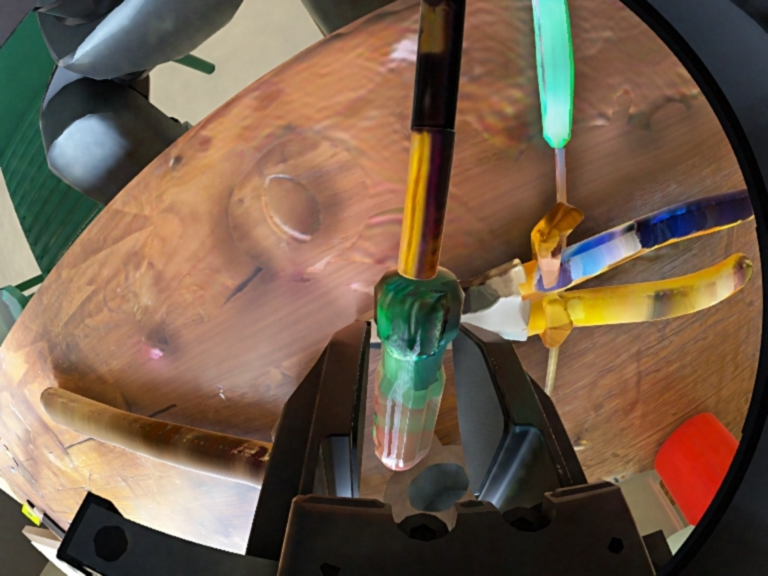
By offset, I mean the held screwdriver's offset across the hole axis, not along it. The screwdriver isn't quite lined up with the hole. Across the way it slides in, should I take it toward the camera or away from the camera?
toward

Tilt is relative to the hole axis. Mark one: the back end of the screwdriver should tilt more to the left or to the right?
left

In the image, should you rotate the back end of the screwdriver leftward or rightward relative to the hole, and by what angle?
Leftward, 19°

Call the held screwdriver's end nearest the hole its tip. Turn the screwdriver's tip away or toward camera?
toward

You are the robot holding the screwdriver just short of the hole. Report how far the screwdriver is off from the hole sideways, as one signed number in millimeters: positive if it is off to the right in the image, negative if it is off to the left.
-8.9 mm

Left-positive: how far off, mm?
8.9 mm
